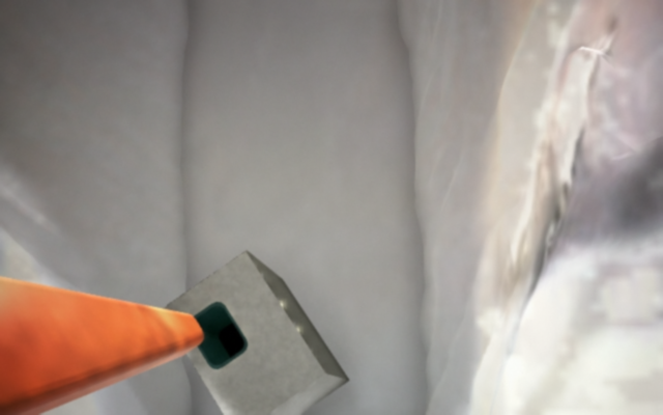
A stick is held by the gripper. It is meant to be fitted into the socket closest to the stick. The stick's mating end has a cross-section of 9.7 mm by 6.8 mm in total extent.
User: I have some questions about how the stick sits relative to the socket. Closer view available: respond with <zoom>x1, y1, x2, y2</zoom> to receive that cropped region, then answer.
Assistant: <zoom>90, 175, 330, 415</zoom>
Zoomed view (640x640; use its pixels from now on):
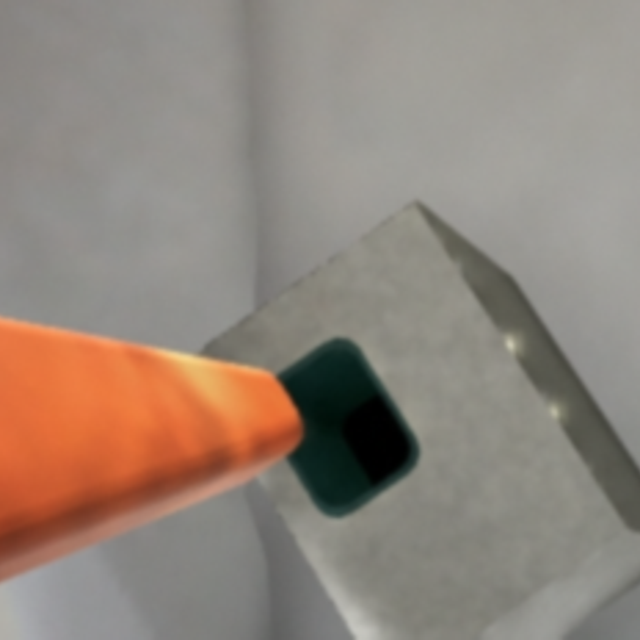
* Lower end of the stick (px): [256, 426]
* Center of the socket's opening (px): [338, 427]
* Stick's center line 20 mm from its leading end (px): [159, 432]
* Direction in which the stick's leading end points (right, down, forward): [0.12, 0.13, 0.98]
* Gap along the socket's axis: 31.9 mm
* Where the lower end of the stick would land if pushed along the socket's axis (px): [366, 456]
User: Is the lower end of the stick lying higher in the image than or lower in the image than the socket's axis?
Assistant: Lower
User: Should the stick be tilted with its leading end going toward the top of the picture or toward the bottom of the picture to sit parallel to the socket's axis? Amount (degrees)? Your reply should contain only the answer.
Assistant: 6° down
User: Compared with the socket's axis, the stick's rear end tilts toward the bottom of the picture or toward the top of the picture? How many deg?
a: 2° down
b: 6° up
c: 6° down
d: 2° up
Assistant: c
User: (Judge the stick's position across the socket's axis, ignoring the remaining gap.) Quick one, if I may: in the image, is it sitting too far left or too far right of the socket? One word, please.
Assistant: right
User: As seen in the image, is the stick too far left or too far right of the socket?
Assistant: Too far right
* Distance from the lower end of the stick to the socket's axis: 3.5 mm
